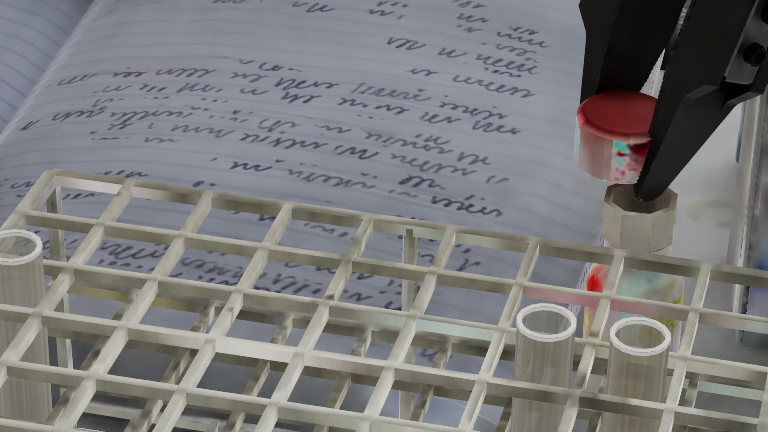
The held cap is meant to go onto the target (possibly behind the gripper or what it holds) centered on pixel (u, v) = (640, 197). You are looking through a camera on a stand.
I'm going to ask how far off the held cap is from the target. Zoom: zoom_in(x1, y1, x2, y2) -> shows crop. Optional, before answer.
zoom_in(520, 70, 700, 250)
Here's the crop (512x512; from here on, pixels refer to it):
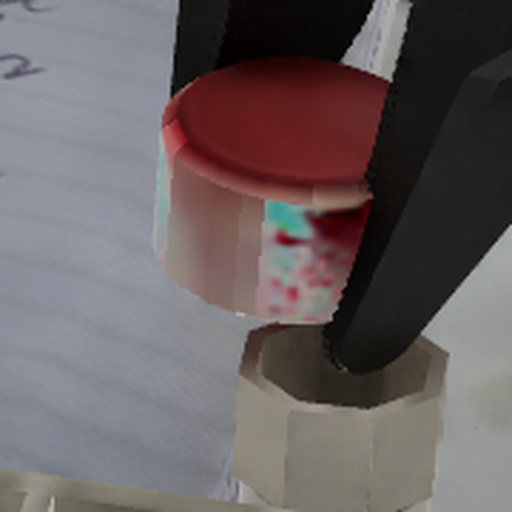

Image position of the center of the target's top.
[343, 363]

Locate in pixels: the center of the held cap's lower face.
[289, 254]

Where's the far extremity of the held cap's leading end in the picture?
[294, 184]

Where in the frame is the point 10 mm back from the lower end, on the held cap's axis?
[299, 151]

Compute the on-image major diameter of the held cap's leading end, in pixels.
275

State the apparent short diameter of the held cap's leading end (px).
142

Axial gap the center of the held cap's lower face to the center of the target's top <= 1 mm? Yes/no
No

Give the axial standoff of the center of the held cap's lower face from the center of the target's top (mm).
5.1

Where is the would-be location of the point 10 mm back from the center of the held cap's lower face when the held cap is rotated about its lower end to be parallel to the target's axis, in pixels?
[296, 149]

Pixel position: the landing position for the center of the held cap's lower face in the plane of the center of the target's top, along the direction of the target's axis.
[286, 307]

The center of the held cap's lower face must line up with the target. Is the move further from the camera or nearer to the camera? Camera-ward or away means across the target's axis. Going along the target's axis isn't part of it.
Nearer

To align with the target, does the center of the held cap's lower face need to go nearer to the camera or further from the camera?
Nearer

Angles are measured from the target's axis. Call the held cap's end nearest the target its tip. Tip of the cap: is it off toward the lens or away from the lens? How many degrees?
Away from the lens, 2°

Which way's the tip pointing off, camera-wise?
Away from the camera.

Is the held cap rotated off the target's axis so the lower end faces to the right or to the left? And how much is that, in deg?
1° left

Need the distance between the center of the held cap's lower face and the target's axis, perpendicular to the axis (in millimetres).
9.9
